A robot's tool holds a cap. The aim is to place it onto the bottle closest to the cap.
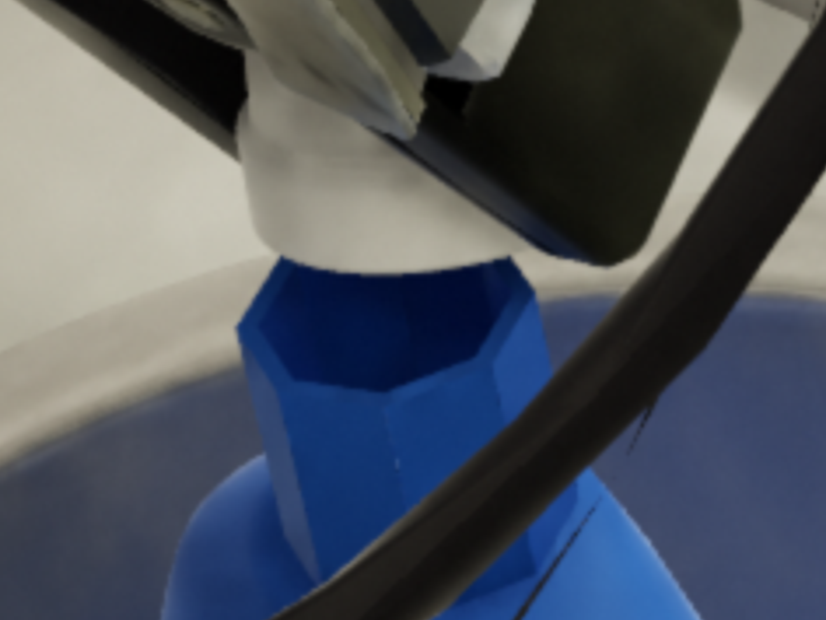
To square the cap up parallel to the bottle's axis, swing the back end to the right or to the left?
left
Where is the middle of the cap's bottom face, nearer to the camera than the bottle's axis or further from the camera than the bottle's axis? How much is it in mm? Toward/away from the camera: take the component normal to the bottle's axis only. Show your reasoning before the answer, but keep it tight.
Lower end at (438, 197), bottle at (385, 309)
Gap along the axis ≈ 3.9 mm
Pushed straight on, it lands at (449, 242)
Its miss has a component of 51.0 px further from the camera
Scale that way ≈ 9.28 px/mm
Offset = 51.0 / 9.28 = 5.5 mm
So: further, 5.5 mm
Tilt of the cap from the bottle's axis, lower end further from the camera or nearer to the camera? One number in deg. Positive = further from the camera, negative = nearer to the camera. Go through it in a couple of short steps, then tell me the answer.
If it were straight, the cap would be seen about 52° from end-on
It's seen about 67° from end-on
Its back end leans 67 - 52 = 15° further from the camera, so its lower end points nearer to the camera
So: -15
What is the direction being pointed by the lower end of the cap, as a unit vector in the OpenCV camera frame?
[0.11, 0.89, 0.44]
